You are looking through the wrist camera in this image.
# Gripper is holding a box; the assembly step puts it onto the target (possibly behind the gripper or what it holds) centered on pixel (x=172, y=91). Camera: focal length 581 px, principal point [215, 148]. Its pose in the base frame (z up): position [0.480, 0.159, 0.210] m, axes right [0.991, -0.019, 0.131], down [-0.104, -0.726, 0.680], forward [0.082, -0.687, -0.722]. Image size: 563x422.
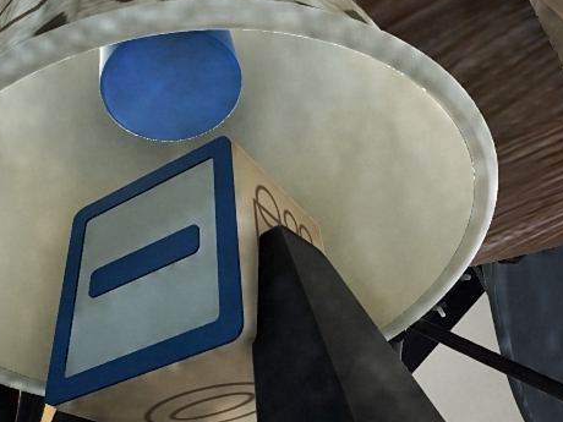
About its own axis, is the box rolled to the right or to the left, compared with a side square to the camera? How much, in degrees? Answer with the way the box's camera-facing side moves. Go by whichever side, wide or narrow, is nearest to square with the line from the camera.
left, 30.8°
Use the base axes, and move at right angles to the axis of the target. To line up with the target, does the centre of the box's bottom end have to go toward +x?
no
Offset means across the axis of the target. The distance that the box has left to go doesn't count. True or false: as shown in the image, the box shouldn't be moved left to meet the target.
False
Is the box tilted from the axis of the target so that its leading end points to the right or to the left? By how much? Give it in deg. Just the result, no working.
right, 2.5°
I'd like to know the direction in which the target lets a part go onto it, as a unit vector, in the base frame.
[0.00, 0.00, -1.00]
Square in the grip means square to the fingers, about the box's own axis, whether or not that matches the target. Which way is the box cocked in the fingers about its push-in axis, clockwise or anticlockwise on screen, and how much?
clockwise, 10.2°
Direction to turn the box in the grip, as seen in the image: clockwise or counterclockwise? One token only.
counterclockwise
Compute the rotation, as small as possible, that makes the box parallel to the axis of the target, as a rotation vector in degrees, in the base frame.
[-5, 2, 0]
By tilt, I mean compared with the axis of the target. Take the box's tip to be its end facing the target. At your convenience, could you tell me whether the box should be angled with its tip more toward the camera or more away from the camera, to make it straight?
Away
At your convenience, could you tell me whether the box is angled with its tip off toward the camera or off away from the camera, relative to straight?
Toward
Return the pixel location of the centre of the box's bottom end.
[204, 218]
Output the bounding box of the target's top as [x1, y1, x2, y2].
[99, 29, 242, 143]
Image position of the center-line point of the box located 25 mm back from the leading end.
[218, 370]
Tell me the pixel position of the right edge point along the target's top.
[243, 82]
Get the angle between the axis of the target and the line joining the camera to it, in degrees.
37.7°
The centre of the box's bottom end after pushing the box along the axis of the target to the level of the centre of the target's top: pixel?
[184, 91]
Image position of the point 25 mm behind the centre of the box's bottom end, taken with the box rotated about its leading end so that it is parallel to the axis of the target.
[225, 362]
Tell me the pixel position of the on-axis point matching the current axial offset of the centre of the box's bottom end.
[188, 219]
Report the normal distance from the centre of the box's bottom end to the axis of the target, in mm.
2.5 mm
